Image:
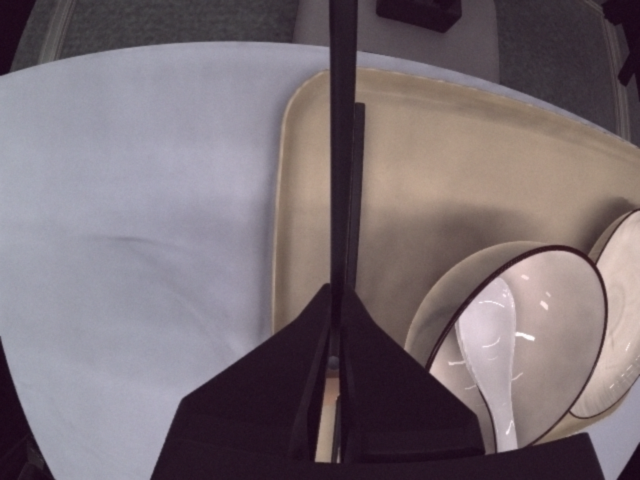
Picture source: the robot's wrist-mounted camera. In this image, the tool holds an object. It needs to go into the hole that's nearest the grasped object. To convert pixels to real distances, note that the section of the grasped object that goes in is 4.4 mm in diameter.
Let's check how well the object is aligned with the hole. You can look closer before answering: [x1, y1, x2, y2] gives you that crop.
[280, 310, 380, 410]
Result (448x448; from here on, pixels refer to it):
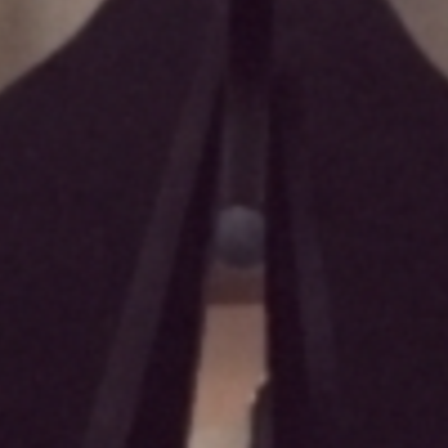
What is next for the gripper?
Tilt the object's tail end 7° right, pivoting on its leading end. Move the object 0.9 mm right and 2.8 mm to the near side. Then push it straight in.
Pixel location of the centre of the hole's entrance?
x=240, y=237
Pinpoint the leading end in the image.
x=244, y=192
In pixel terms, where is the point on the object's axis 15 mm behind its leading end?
x=248, y=111
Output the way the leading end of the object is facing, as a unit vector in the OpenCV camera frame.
[0.02, 0.75, 0.66]
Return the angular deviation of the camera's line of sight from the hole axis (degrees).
28
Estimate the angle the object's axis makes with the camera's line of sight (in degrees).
28
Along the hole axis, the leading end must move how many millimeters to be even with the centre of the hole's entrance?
3.9 mm
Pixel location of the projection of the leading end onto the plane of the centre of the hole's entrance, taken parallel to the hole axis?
x=239, y=211
